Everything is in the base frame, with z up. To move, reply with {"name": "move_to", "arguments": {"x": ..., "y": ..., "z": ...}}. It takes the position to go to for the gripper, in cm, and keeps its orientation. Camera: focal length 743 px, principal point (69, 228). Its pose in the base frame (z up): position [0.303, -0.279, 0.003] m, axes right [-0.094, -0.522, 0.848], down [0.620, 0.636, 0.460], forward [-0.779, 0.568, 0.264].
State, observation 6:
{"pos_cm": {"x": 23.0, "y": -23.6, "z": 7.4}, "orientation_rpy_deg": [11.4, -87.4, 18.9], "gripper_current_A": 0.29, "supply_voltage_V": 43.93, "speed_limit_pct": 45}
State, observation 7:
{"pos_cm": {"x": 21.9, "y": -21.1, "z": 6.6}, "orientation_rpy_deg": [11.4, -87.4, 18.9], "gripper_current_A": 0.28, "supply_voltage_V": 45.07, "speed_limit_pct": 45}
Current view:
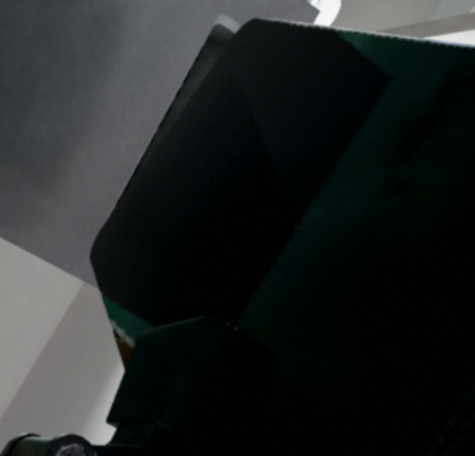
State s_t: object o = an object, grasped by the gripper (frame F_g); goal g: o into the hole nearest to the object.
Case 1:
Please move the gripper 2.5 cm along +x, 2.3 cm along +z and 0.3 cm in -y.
{"name": "move_to", "arguments": {"x": 24.4, "y": -21.4, "z": 8.9}}

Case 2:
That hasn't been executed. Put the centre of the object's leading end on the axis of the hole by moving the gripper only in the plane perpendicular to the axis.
{"name": "move_to", "arguments": {"x": 21.5, "y": -21.7, "z": 7.5}}

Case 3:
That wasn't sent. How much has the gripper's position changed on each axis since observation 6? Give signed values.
{"x": -1.1, "y": 2.5, "z": -0.8}

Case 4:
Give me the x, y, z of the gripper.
{"x": 21.9, "y": -21.1, "z": 6.6}
